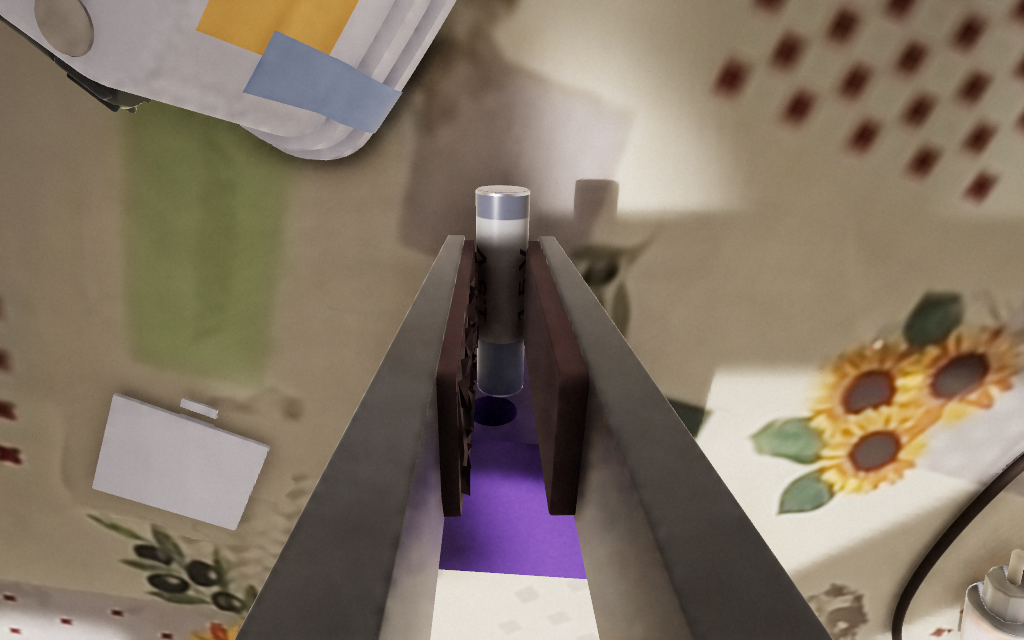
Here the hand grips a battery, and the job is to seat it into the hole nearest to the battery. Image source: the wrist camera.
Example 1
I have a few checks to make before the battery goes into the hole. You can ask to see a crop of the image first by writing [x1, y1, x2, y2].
[340, 240, 590, 490]
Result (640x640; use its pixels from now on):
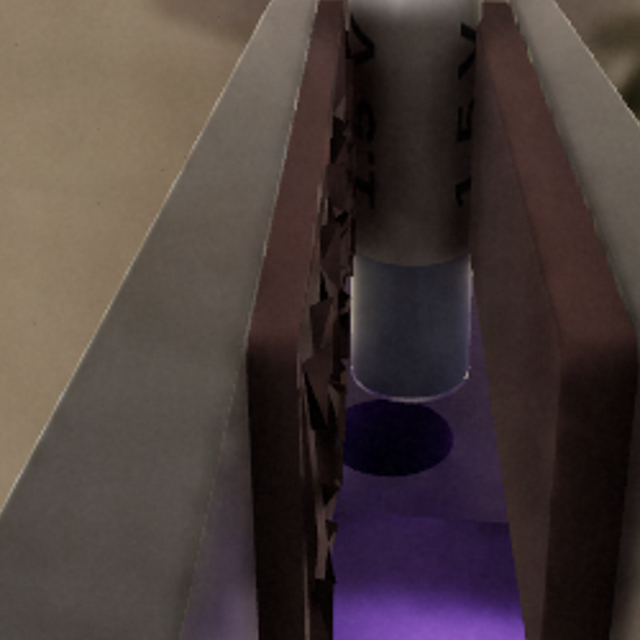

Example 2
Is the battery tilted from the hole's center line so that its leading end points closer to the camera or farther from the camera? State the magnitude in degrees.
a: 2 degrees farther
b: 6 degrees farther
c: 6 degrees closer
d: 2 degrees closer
d

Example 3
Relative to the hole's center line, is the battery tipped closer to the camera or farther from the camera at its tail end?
farther

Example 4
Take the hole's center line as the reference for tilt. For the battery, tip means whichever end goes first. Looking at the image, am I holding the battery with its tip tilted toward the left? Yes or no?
No

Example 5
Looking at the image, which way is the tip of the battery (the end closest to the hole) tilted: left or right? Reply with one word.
right

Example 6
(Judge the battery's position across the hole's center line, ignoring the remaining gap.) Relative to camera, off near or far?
Far

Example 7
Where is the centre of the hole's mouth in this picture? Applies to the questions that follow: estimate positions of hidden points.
[389, 436]

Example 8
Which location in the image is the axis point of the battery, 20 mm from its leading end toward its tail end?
[413, 173]

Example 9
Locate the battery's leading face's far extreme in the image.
[411, 354]

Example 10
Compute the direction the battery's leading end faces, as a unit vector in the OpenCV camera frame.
[-0.02, 0.92, 0.40]

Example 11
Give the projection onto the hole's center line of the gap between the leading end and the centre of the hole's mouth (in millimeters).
2.4

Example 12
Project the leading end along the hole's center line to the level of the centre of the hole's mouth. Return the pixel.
[409, 407]

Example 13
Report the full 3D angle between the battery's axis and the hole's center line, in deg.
2
